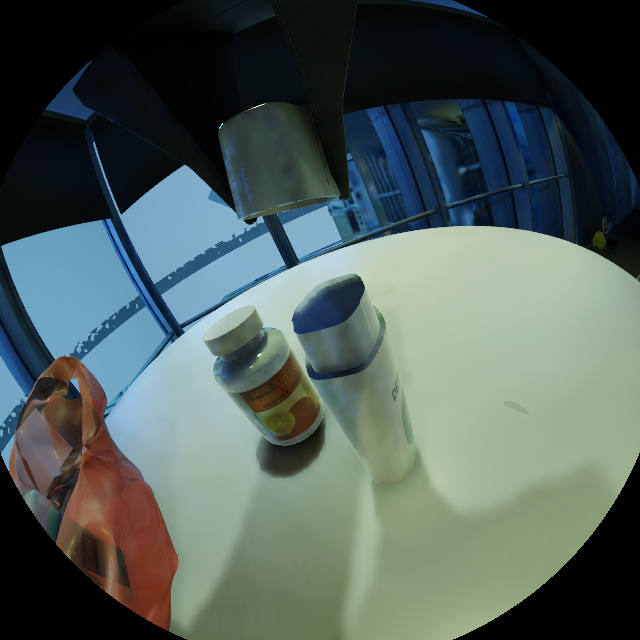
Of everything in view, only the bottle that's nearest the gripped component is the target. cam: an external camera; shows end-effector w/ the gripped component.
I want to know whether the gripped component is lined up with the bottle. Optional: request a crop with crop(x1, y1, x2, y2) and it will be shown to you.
crop(70, 100, 430, 460)
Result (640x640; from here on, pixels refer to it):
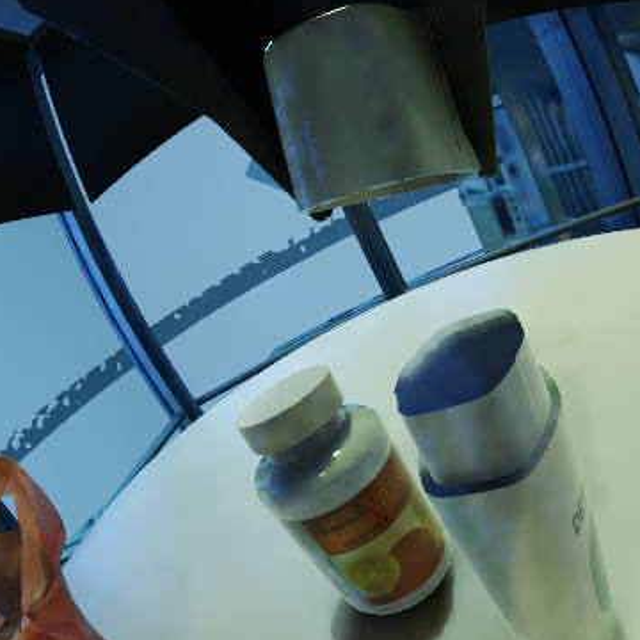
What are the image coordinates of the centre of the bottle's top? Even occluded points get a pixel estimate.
(460, 352)
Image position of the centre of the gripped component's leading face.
(401, 189)
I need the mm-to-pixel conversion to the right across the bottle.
5.3
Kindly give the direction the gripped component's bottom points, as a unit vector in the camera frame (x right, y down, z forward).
[0.22, 0.88, 0.42]
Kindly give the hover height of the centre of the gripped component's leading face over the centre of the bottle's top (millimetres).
32.0 mm
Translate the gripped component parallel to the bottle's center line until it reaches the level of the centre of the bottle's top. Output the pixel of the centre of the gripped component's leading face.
(467, 344)
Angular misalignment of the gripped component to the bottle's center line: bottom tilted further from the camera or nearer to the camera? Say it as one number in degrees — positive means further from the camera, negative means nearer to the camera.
0
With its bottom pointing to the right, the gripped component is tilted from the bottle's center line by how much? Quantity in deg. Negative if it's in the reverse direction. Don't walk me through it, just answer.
-10
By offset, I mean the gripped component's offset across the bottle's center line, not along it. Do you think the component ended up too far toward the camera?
No
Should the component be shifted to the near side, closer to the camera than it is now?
Yes
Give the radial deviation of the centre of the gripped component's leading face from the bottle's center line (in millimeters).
3.2 mm
